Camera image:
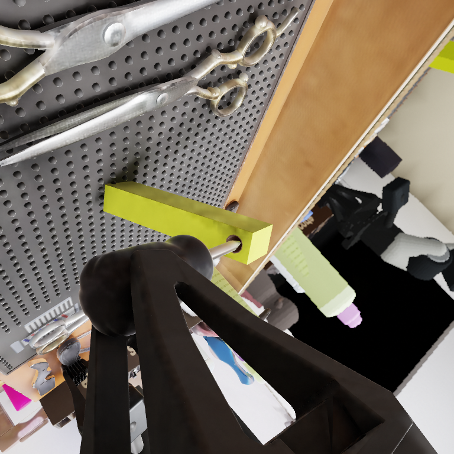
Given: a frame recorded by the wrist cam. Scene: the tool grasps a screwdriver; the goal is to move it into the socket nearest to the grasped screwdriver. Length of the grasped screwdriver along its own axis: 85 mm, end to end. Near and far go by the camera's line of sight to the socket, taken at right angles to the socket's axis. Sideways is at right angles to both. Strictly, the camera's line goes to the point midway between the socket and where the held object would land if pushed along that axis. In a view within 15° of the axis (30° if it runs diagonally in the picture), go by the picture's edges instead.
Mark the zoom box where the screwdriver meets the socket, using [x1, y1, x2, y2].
[200, 200, 300, 300]
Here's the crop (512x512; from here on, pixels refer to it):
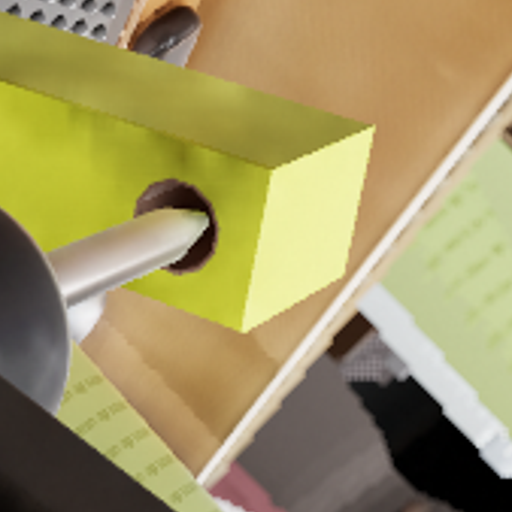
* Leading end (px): (203, 219)
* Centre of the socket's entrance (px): (175, 226)
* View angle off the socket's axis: 32 degrees
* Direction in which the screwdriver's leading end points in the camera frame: [0.49, -0.16, 0.86]
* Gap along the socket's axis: 1.7 mm
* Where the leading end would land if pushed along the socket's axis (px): (211, 215)

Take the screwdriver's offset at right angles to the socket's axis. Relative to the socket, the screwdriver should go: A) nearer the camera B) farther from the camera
B

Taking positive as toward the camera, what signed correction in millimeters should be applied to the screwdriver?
-4.1 mm

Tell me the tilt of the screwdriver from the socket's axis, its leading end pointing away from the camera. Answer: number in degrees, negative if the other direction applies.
1

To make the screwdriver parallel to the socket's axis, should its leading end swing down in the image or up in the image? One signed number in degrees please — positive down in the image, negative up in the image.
-1
